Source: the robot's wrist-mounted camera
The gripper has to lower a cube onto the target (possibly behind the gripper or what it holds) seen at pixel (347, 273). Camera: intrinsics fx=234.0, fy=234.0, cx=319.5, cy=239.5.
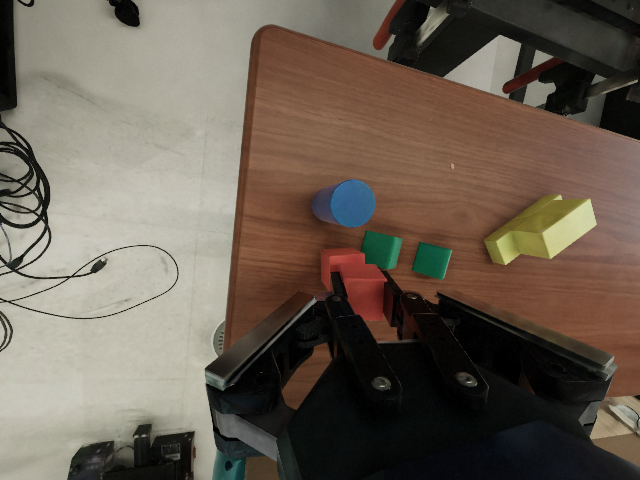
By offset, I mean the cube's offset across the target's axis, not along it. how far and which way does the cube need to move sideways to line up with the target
4.0 mm left
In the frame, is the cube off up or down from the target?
down
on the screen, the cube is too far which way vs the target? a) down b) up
a
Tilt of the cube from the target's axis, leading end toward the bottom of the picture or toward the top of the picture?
up
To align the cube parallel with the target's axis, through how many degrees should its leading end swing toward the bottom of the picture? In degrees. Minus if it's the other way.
5
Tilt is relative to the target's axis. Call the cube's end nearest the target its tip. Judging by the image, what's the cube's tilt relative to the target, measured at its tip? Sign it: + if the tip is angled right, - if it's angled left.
11°
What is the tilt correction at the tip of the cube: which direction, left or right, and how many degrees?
Left, 11°
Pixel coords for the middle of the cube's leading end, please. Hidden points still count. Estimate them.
(355, 281)
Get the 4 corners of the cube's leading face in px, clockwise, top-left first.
(337, 262), (375, 263), (371, 299), (335, 298)
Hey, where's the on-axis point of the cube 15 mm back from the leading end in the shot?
(358, 290)
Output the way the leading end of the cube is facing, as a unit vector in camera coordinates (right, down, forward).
[-0.03, -0.23, 0.97]
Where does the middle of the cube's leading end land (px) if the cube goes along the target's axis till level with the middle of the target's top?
(352, 279)
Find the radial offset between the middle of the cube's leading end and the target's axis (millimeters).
6.6
